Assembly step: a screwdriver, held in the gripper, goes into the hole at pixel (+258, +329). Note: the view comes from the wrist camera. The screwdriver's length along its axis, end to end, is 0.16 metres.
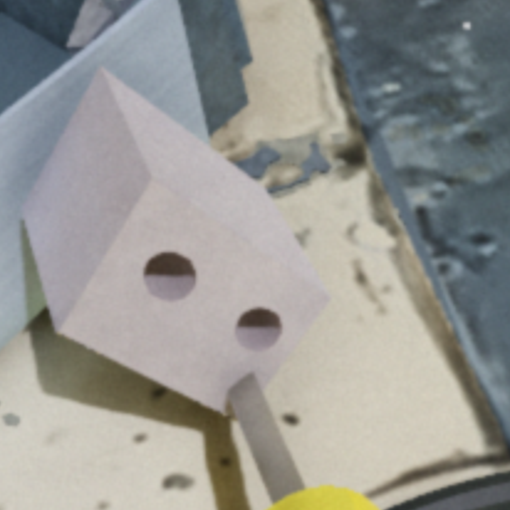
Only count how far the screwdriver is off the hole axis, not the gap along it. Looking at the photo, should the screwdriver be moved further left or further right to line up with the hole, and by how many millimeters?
Further right, 7.2 mm
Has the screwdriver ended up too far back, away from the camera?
Yes
